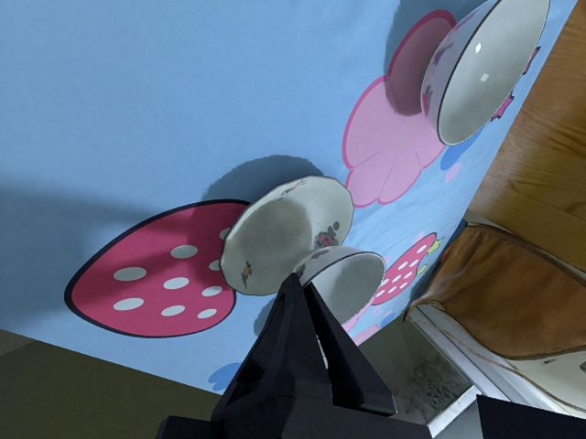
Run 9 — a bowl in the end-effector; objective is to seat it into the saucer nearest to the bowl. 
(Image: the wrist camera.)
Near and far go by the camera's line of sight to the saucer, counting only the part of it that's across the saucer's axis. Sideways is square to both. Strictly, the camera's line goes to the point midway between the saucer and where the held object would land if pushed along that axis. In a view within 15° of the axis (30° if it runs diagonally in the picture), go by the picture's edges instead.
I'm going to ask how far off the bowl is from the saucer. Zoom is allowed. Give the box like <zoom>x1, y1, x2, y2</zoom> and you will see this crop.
<zoom>210, 130, 430, 350</zoom>
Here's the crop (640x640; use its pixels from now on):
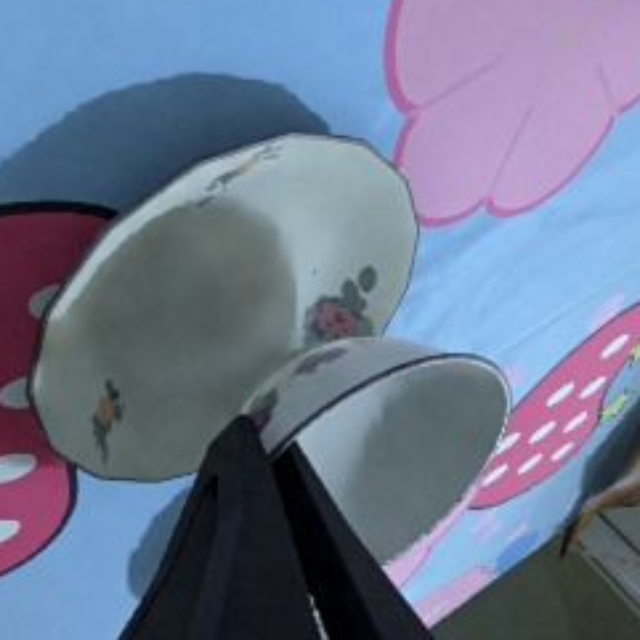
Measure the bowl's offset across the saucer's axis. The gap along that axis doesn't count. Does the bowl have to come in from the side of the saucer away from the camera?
Yes
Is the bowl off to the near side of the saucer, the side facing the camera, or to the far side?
far
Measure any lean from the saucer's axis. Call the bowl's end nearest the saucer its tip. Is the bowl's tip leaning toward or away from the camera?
It's leaning away from the camera.
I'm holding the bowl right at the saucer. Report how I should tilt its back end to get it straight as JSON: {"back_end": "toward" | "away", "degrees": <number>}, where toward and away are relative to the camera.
{"back_end": "away", "degrees": 5}
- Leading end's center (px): [298, 395]
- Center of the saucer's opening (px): [249, 332]
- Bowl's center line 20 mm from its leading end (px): [335, 445]
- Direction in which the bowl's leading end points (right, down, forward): [-0.44, -0.53, 0.73]
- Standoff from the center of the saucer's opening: 6.3 mm
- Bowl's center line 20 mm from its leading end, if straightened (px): [338, 447]
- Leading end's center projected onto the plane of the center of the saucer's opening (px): [287, 381]
